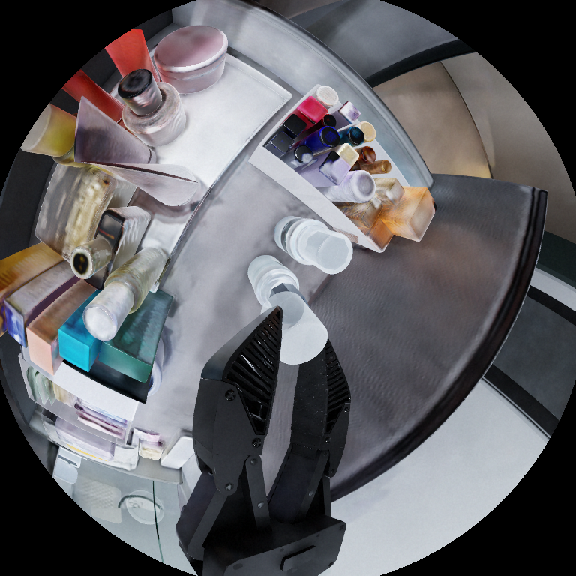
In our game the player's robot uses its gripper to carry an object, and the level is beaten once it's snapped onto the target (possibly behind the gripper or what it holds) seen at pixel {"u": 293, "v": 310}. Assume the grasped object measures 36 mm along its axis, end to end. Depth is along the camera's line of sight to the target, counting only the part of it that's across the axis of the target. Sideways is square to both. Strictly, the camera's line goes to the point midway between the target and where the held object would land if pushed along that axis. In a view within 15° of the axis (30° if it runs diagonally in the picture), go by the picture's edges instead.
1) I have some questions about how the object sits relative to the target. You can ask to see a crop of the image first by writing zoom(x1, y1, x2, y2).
zoom(220, 250, 350, 380)
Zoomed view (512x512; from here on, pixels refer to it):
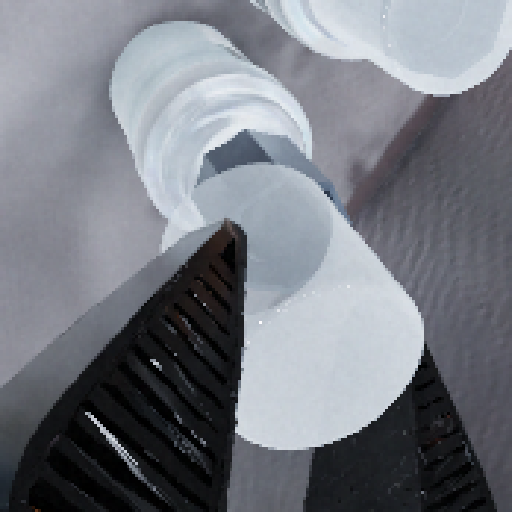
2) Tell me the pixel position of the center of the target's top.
(288, 237)
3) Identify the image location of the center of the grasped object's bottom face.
(248, 244)
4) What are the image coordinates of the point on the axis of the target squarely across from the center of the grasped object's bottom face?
(307, 262)
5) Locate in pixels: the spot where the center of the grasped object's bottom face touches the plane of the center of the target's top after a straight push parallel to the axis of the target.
(232, 219)
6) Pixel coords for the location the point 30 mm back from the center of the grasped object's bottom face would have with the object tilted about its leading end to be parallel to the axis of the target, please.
(312, 342)
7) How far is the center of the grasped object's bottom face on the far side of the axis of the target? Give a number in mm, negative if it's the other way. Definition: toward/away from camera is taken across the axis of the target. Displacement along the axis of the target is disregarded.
-10.7
